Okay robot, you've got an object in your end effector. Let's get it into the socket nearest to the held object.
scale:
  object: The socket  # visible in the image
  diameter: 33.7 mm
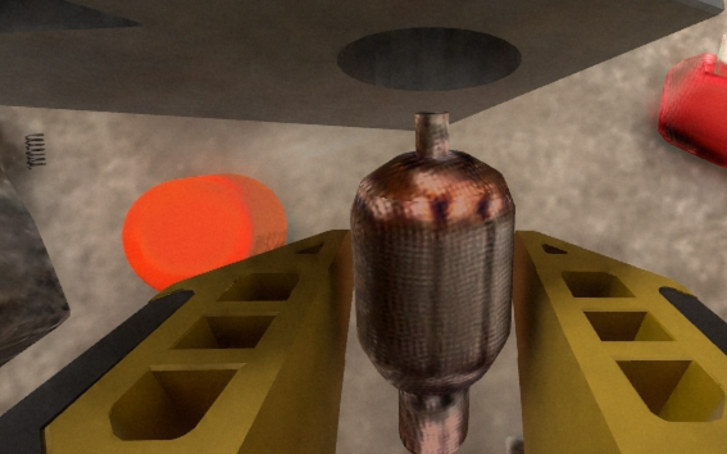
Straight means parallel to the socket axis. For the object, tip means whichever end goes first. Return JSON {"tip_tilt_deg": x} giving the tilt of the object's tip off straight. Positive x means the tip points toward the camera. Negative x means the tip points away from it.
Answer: {"tip_tilt_deg": 20}

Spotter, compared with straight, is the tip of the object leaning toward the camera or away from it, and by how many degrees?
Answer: Toward the camera, 20°

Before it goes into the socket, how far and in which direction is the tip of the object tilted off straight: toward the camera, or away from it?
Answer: 20° toward the camera

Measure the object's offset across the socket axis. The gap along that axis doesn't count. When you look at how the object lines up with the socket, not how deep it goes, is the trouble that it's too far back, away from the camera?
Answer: Yes

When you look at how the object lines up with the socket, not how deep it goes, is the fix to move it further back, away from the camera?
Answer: No
